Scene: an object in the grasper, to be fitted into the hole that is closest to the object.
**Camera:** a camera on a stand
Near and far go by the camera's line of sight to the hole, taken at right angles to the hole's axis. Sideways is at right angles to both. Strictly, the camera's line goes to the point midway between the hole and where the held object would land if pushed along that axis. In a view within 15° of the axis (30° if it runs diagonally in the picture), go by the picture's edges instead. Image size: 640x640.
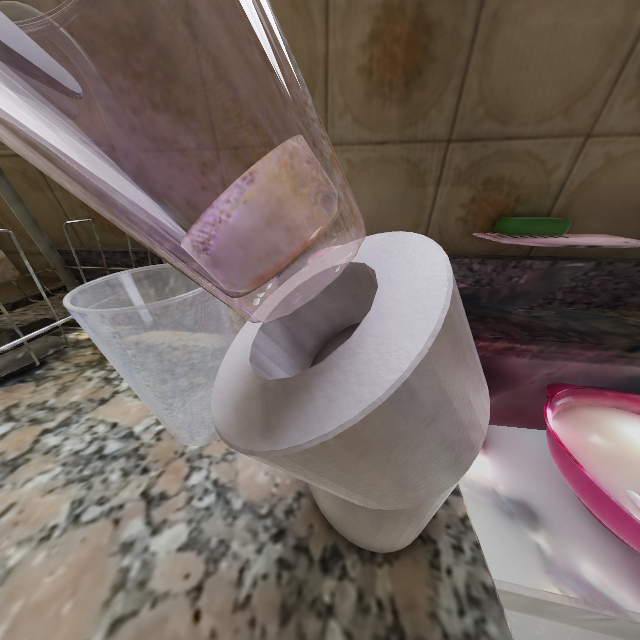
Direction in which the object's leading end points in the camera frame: [0.59, 0.66, 0.47]
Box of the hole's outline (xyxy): [249, 262, 376, 379]
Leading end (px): (305, 273)
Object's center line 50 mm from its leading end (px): (176, 115)
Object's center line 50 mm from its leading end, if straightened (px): (177, 108)
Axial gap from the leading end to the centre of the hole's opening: 12.7 mm
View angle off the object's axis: 74°

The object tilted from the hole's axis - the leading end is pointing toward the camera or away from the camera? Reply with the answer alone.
Toward

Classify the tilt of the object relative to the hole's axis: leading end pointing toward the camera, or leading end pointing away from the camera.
Toward
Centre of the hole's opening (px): (306, 311)
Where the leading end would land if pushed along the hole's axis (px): (324, 298)
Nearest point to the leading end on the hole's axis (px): (285, 287)

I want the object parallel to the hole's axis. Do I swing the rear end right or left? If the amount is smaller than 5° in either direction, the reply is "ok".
ok
